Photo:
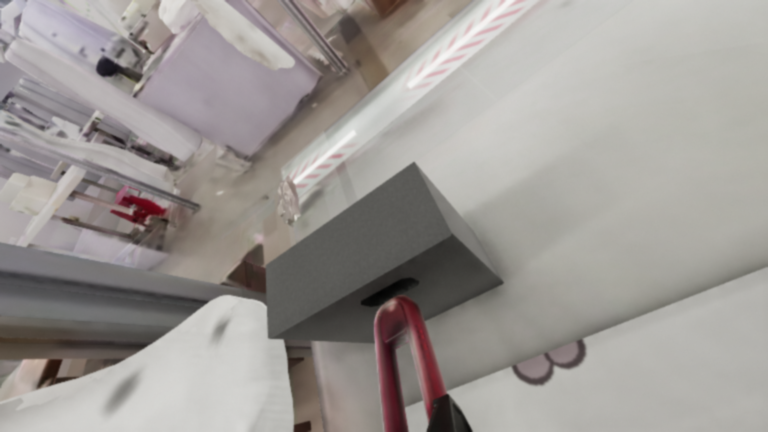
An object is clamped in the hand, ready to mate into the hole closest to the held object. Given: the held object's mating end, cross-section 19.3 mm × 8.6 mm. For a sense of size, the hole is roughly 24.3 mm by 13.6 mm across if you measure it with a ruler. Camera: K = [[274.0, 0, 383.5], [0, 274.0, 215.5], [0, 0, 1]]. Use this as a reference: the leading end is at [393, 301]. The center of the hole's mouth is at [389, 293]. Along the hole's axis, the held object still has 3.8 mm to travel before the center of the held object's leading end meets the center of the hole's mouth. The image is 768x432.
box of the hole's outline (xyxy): [360, 277, 419, 306]
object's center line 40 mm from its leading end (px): [416, 423]
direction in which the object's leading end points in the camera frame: [-0.13, -0.57, 0.81]
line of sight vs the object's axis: 53°
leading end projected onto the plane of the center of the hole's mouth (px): [391, 292]
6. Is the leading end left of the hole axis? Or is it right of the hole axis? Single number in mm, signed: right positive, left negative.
0
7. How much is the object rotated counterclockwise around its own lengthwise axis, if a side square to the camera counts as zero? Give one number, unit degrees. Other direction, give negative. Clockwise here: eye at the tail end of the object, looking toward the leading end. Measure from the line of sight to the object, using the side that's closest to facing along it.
32
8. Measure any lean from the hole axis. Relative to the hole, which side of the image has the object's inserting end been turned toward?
Right
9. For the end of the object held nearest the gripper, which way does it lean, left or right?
left
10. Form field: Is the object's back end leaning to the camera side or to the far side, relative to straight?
The back end leans 19° to the camera side.
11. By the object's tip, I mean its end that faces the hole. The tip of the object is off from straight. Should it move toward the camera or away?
toward
